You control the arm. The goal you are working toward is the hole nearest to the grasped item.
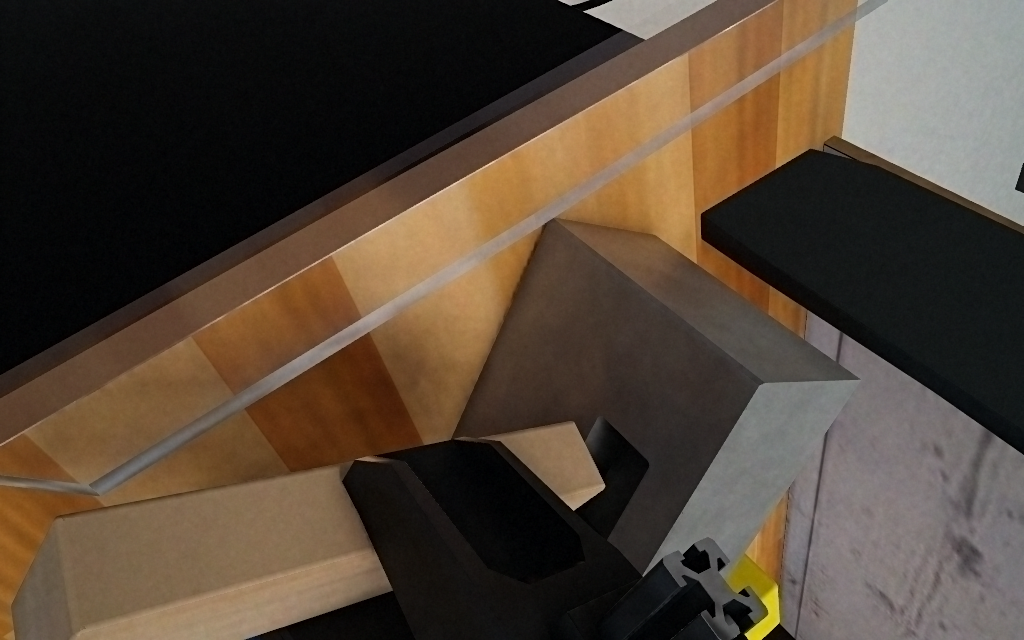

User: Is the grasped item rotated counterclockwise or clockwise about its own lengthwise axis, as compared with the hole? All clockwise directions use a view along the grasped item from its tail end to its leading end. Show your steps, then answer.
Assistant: Across its leading end, its midline runs from (532, 454) to (562, 520)
Matched to the hole, that would run from (525, 463) to (569, 511)
So it's rolled about 23° clockwise
Answer: Clockwise
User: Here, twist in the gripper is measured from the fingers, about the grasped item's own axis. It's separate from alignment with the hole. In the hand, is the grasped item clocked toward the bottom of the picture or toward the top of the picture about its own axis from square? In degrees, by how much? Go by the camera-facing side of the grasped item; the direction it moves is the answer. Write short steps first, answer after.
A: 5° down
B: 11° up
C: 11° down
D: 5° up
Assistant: Across its leading end, its midline runs from (532, 454) to (562, 520)
Square in the fingers, that would run from (528, 457) to (565, 516)
So it's rolled about 11° toward the bottom of the picture
Answer: C
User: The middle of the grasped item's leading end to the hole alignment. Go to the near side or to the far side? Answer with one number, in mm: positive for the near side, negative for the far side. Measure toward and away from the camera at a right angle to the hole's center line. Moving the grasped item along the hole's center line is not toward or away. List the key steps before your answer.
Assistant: Leading end at (546, 486), hole at (592, 495)
Gap along the axis ≈ 10.1 mm
Pushed straight in, it lands at (581, 481)
Its miss has a component of 8.8 px to the far side
Scale that way ≈ 3.52 px/mm
Offset = 8.8 / 3.52 = 2.5 mm
Answer: 2.5
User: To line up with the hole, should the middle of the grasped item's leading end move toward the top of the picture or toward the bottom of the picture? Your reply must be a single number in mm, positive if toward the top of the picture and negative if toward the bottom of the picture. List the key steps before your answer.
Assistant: Leading end at (546, 486), hole at (592, 495)
Gap along the axis ≈ 10.1 mm
Pushed straight in, it lands at (581, 481)
Its miss has a component of 15.4 px toward the top of the picture
Scale that way ≈ 4.94 px/mm
Offset = 15.4 / 4.94 = 3.1 mm
Answer: -3.1
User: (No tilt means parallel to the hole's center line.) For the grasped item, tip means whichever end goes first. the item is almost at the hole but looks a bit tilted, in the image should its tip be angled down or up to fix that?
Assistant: its tip should be angled down.
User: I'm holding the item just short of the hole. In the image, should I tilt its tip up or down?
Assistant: Down
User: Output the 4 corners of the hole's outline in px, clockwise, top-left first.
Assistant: (599, 413), (650, 463), (585, 576), (541, 522)
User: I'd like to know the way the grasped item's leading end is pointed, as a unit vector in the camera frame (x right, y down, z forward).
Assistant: [0.73, 0.00, 0.68]
